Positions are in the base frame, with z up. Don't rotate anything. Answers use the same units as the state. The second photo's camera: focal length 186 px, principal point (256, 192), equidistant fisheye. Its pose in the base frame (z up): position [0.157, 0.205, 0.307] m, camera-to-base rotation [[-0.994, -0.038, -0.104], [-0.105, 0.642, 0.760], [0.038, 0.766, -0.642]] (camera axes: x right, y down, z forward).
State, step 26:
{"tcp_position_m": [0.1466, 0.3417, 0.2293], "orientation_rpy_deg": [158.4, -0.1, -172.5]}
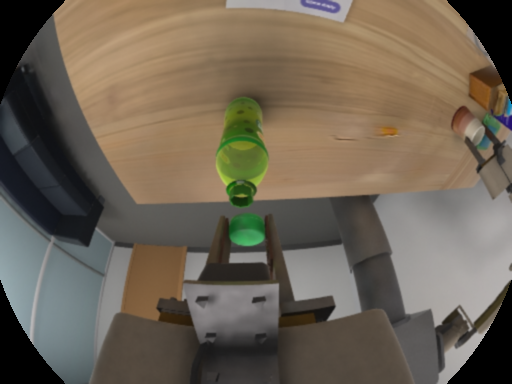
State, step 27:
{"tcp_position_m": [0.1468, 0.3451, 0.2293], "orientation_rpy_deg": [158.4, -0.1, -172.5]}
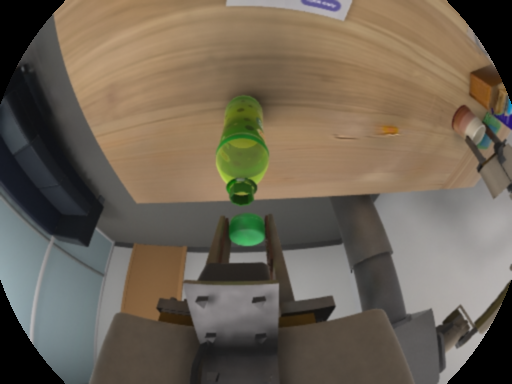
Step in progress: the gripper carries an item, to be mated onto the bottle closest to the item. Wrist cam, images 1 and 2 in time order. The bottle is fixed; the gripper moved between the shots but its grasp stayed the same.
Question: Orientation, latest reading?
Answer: [158.4, -0.1, -172.5]

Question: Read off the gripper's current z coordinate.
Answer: 0.2293 m

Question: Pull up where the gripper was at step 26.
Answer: [0.1466, 0.3417, 0.2293]
